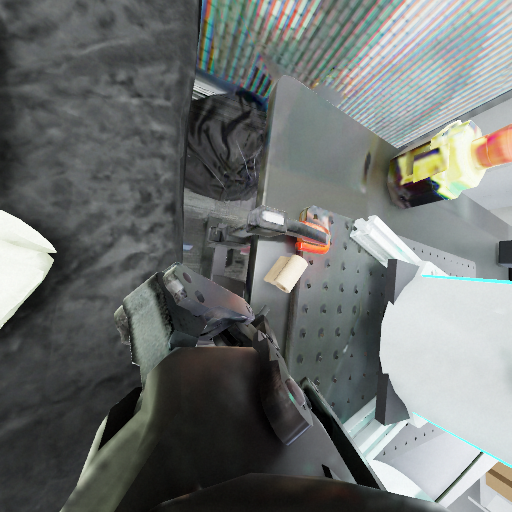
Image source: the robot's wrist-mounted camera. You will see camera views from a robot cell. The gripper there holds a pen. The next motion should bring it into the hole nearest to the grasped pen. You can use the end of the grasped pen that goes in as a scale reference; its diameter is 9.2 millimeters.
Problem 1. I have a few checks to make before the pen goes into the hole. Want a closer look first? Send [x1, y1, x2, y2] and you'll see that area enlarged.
[220, 250, 320, 350]
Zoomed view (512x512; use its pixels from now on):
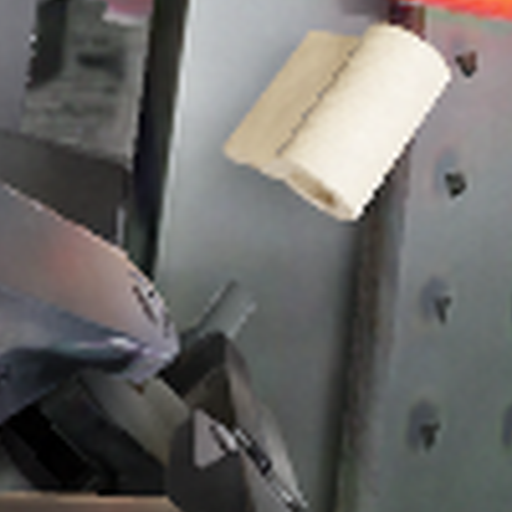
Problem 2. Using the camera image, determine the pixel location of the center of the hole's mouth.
(312, 189)
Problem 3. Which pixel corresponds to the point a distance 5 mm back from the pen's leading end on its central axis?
(225, 314)
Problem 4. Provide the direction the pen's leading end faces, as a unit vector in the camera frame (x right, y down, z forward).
[0.60, -0.66, 0.45]
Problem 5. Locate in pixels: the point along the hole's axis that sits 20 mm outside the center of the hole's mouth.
(248, 280)
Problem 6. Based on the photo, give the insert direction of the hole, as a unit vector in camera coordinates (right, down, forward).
[0.60, -0.74, 0.30]
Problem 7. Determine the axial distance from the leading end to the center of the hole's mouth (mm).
22
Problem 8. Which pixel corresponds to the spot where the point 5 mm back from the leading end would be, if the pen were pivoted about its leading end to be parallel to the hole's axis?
(225, 315)
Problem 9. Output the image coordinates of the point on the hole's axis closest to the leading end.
(241, 290)
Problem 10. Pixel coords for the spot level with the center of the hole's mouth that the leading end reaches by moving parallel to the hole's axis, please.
(313, 190)
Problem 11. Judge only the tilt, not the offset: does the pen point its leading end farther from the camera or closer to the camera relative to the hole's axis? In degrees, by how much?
9.5° farther
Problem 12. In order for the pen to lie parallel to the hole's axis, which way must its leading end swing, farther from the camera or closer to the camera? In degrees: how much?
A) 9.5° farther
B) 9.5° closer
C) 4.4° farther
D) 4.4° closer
B
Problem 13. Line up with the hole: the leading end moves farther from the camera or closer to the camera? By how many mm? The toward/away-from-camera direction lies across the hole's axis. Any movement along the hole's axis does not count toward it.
Can't tell exactly from this view: somewhere between 9 mm closer and 6 mm farther. A closer look or another angle would help.
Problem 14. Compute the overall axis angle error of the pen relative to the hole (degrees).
9.5
